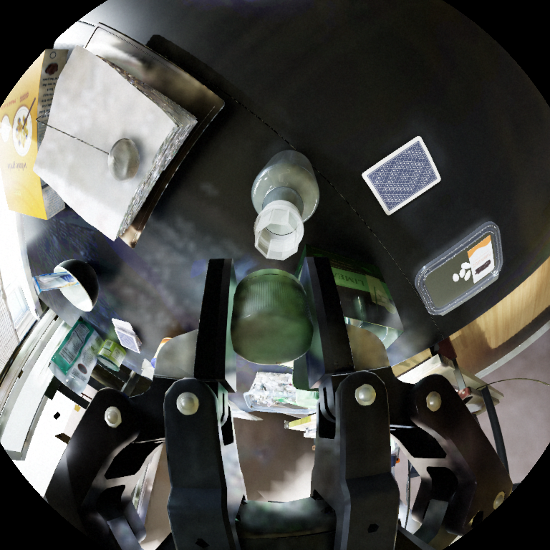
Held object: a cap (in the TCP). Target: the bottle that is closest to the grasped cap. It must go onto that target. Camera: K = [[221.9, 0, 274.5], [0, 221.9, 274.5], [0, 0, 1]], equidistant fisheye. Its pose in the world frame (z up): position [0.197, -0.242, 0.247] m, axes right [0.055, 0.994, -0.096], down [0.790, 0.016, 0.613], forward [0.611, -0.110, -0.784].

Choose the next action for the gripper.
Swing the cap's rear end 8° left and 6° away from the camera, pivoting on its leading end. Move the cap 6 mm towards the camera. Then slide it straight on.
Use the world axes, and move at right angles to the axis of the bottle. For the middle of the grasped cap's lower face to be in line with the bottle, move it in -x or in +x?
-x
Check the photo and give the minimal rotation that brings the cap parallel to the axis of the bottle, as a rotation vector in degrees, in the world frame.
[9, 4, 0]
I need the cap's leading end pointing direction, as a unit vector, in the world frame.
[0.08, -0.15, -0.99]
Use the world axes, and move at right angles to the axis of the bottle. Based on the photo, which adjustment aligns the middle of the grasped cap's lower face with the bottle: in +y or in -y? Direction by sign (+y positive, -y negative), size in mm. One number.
0
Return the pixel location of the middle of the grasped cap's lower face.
[269, 298]
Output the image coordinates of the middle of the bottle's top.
[276, 241]
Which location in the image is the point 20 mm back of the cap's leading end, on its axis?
[272, 342]
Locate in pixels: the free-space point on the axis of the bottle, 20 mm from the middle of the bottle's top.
[271, 268]
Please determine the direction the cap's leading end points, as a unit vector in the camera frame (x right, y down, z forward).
[-0.05, -0.55, 0.84]
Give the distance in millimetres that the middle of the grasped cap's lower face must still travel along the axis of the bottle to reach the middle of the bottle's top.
29 mm
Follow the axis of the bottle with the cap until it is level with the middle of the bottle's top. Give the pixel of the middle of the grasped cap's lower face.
[277, 253]
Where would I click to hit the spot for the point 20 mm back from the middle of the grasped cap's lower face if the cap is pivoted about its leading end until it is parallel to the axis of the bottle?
[262, 346]
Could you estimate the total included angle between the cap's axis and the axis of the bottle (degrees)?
10°
